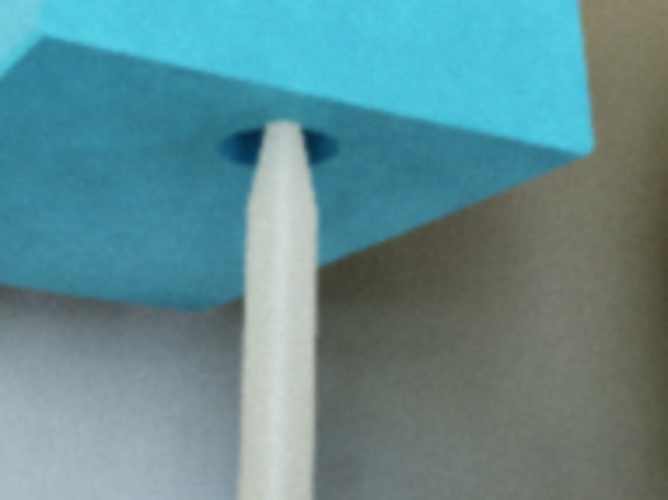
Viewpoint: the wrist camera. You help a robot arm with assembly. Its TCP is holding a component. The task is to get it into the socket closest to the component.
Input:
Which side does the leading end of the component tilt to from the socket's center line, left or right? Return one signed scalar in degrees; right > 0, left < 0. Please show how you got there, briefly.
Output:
Leading end at (283, 126)
20 mm back along its center line: (277, 416)
If it were straight, that would be at (283, 415)
The difference has a component of 6.5 px left
At about 15.5 px/mm, that's 6.5 / 15.5 = 0.4 mm
Its rear end leans asin(0.4 / 20) = 1° that way, so its leading end points right
So: 1
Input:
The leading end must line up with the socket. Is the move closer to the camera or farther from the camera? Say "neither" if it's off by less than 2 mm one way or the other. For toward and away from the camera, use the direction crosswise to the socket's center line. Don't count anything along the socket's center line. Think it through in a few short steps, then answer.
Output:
Leading end at (283, 126), socket at (278, 148)
Gap along the axis ≈ 0.7 mm
Pushed straight in, it lands at (283, 116)
Its miss has a component of 31.6 px closer to the camera
Scale that way ≈ 4.81 px/mm
Offset = 31.6 / 4.81 = 6.6 mm
So: farther
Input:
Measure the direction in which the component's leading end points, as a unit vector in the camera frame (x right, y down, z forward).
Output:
[0.04, -0.91, 0.41]
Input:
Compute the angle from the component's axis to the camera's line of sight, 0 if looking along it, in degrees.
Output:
71°
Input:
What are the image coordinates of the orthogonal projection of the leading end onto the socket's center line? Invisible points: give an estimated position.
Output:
(278, 157)
